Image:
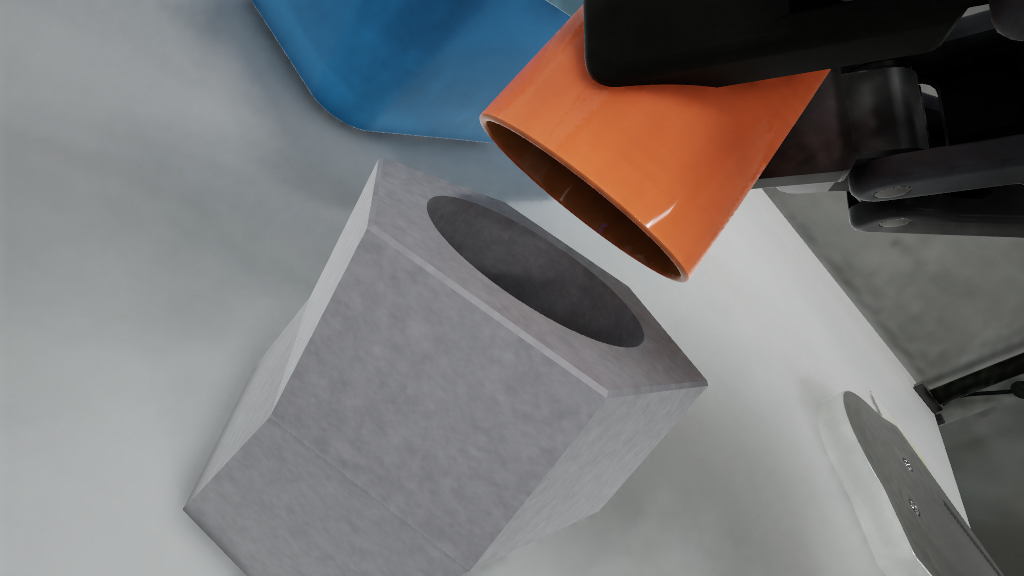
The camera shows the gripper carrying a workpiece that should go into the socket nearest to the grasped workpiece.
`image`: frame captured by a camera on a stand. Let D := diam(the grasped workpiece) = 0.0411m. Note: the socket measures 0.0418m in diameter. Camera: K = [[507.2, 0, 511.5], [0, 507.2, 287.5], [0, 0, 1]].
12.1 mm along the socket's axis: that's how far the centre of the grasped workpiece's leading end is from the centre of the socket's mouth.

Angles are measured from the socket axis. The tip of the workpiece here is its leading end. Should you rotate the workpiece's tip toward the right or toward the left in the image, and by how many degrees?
Toward the right, 5°
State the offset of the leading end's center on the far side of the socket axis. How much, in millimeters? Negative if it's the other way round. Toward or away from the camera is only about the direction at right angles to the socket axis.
0.1
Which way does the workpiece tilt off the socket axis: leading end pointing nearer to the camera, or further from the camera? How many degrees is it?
Nearer, 13°
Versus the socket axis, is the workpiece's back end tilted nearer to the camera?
No
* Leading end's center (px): (579, 203)
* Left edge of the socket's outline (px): (435, 196)
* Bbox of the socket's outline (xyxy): [426, 196, 644, 347]
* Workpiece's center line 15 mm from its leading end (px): (639, 127)
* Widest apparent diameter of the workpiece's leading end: 265 px
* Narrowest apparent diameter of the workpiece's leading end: 35 px
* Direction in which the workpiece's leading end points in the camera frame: [-0.62, 0.78, 0.09]
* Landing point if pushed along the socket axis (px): (539, 264)
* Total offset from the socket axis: 0.1 mm
